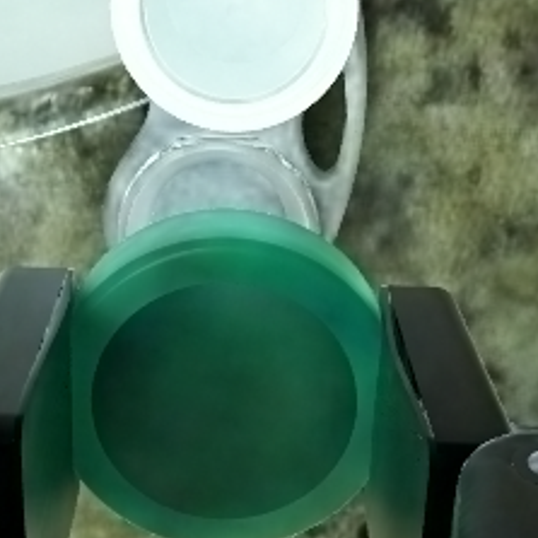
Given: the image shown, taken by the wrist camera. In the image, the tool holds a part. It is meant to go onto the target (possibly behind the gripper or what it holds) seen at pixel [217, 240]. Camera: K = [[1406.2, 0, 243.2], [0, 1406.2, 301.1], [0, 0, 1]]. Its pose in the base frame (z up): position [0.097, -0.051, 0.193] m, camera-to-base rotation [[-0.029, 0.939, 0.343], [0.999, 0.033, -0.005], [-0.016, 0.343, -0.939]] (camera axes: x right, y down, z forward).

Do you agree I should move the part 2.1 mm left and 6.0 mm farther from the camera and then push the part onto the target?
No. Tilt the part's tail end 3 deg closer to the camera, pivoting on its leading end. Then make that move, and guide it straight on.

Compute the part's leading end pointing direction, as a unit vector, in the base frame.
[-0.05, -0.02, -1.00]

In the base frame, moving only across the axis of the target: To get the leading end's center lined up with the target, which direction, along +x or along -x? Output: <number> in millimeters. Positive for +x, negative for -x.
5.9

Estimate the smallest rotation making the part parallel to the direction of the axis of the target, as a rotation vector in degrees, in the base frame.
[1, -3, 0]

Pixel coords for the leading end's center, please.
(225, 360)

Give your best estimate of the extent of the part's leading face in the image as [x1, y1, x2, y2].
[63, 206, 388, 501]

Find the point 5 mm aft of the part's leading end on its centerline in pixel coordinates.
(224, 384)

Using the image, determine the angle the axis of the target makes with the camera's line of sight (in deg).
18 deg

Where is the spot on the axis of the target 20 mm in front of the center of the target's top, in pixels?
(212, 290)

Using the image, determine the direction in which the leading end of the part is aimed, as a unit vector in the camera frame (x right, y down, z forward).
[0.00, -0.39, 0.92]

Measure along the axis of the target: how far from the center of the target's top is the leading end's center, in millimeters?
55.8 mm

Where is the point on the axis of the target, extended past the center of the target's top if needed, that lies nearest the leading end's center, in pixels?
(198, 416)

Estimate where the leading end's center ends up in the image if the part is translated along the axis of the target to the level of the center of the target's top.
(237, 198)
